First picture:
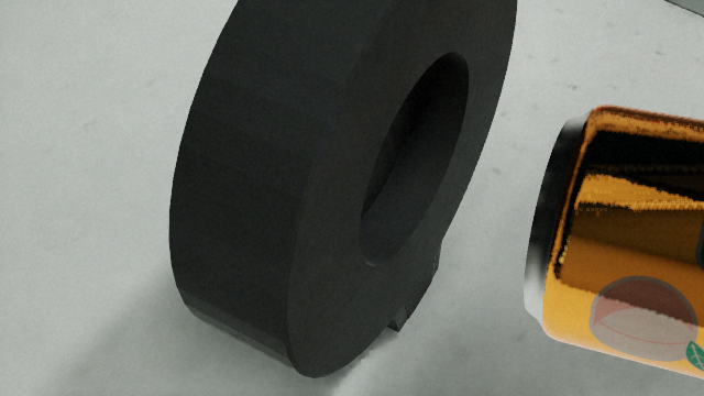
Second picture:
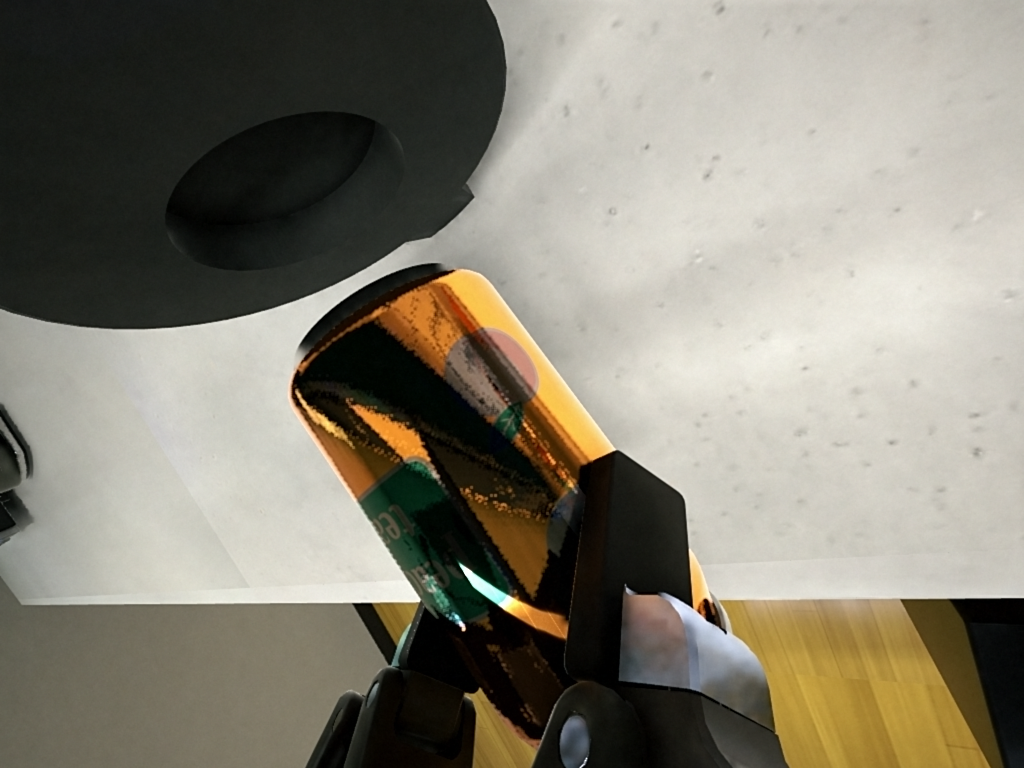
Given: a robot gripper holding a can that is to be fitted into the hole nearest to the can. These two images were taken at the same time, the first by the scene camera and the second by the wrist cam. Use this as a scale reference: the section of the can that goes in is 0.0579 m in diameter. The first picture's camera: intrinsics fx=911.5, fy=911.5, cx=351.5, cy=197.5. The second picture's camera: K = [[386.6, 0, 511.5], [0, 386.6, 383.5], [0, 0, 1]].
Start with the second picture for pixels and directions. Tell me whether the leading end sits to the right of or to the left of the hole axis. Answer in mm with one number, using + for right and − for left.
1
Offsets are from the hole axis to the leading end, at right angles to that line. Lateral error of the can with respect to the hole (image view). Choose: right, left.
Right
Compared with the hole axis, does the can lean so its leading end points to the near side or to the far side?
far side
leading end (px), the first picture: (549, 215)
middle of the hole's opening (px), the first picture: (417, 161)
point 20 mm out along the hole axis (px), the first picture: (488, 190)
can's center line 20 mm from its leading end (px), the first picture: (633, 233)
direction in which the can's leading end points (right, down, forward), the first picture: [-0.91, -0.21, 0.35]
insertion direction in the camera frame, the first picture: [-0.86, -0.38, 0.35]
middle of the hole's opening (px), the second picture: (303, 205)
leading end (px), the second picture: (384, 325)
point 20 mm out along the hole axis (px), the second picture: (346, 274)
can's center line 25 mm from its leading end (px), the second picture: (438, 402)
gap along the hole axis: 36 mm
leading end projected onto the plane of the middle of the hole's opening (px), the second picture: (307, 204)
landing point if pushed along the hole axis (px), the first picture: (418, 161)
